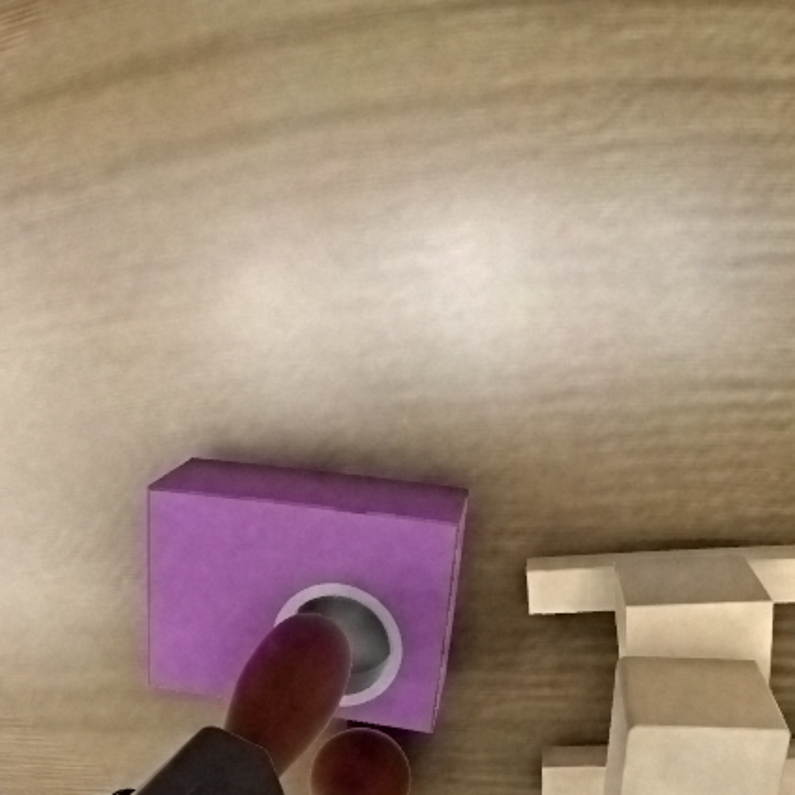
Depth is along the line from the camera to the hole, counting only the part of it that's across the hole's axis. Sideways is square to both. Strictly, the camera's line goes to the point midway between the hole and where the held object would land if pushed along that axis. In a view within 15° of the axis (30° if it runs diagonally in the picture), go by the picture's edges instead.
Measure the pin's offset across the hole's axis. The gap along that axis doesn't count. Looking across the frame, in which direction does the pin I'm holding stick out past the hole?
To the left.

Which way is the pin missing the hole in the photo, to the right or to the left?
It's missing it to the left.

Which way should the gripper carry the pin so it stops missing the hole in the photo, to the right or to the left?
It should carry it to the right.

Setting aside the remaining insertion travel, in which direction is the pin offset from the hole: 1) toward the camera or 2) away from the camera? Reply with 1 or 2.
1

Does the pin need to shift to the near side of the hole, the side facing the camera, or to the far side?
far

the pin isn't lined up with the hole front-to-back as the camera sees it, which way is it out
forward, toward the camera
